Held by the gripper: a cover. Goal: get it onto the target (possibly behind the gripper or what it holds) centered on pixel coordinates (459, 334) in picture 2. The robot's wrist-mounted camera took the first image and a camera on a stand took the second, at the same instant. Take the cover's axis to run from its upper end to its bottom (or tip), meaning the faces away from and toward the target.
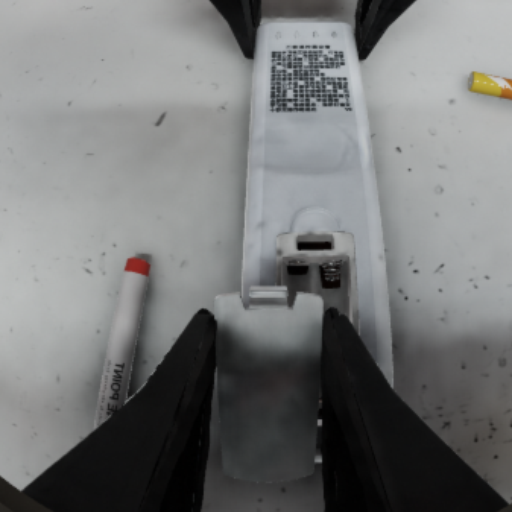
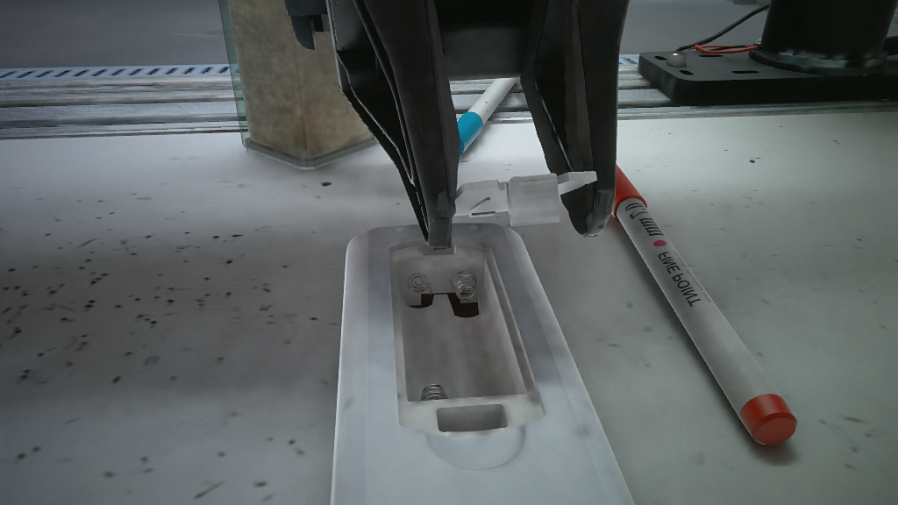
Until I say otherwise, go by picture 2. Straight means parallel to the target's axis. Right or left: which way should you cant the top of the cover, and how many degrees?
Right, 9 degrees
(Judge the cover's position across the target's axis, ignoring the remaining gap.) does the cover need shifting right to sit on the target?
no
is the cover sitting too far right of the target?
yes
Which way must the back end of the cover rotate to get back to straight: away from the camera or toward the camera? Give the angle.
Toward the camera, 30°
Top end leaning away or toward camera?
away
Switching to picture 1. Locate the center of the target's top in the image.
(314, 308)
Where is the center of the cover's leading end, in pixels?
(268, 288)
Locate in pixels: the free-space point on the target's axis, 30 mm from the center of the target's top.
(324, 291)
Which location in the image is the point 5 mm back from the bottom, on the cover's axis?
(268, 295)
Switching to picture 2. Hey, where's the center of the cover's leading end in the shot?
(535, 224)
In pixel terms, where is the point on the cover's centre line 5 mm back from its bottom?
(532, 197)
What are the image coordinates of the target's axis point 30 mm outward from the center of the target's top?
(461, 199)
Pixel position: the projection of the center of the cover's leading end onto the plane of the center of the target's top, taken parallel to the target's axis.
(526, 334)
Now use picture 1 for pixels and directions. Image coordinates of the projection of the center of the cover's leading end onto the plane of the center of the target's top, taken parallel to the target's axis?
(270, 303)
